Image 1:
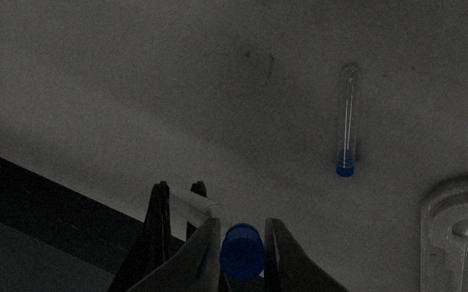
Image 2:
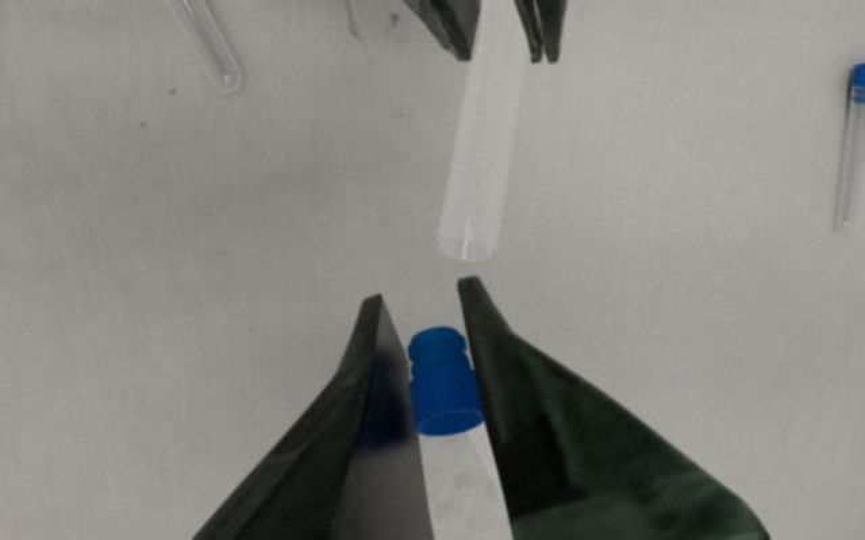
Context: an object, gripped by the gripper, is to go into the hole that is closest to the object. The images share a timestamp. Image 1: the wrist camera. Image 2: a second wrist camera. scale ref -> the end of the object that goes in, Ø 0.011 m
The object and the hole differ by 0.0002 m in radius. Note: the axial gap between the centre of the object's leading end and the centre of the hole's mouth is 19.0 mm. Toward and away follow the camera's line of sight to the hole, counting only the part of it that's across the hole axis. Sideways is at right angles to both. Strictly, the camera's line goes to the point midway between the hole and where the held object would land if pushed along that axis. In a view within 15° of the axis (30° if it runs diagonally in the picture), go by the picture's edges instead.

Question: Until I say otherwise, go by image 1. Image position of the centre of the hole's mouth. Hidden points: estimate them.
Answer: [216, 221]
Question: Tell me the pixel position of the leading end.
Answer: [242, 238]
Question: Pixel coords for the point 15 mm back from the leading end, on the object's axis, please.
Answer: [242, 257]
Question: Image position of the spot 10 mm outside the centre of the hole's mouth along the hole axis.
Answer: [225, 226]
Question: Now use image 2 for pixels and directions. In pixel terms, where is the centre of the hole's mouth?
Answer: [465, 250]
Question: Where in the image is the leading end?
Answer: [435, 338]
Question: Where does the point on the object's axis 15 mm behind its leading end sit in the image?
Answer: [449, 414]
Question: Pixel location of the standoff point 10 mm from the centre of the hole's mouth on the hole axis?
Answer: [457, 298]
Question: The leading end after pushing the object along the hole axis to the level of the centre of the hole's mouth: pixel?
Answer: [451, 245]
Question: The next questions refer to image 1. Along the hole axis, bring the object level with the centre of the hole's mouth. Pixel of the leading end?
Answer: [223, 226]
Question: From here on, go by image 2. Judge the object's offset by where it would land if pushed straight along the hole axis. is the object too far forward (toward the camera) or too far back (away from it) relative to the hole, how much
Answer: too far forward, 1.5 mm
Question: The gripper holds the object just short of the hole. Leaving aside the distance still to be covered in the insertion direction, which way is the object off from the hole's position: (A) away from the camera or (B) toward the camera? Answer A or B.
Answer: B
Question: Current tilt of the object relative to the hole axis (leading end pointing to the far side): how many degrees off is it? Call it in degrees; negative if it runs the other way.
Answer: +13
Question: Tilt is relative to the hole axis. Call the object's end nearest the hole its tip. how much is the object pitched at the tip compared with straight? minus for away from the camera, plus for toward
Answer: -13°
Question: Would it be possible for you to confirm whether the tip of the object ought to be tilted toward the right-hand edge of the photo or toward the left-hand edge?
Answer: It ought to be tilted toward the right-hand edge.
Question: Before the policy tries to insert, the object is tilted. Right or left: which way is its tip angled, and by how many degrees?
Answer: Left, 19 degrees
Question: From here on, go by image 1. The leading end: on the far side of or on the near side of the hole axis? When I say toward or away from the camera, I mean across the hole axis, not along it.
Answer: Far side
